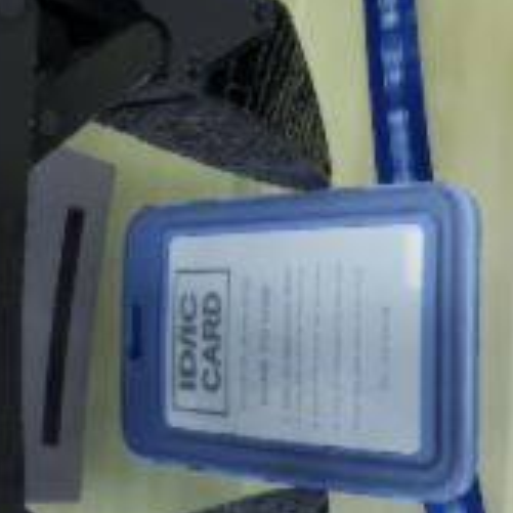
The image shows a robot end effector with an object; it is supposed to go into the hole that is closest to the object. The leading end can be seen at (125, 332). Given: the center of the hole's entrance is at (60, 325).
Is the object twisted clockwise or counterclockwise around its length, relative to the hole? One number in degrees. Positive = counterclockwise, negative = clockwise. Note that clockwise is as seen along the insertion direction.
7
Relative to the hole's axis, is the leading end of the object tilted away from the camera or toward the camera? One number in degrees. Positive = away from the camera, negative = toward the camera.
-4
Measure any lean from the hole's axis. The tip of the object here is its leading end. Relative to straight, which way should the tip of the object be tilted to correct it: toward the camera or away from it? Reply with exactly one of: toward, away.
away
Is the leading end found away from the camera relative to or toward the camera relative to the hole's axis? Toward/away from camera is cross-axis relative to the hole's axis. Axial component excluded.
Away
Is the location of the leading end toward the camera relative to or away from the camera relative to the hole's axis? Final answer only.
Away
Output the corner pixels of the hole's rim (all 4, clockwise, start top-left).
(68, 203), (85, 208), (58, 447), (41, 447)
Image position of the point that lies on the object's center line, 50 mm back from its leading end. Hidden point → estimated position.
(255, 337)
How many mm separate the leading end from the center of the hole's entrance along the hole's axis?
21.2 mm
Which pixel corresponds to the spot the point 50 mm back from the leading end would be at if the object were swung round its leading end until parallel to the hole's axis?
(245, 337)
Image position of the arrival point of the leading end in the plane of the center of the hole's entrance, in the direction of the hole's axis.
(84, 330)
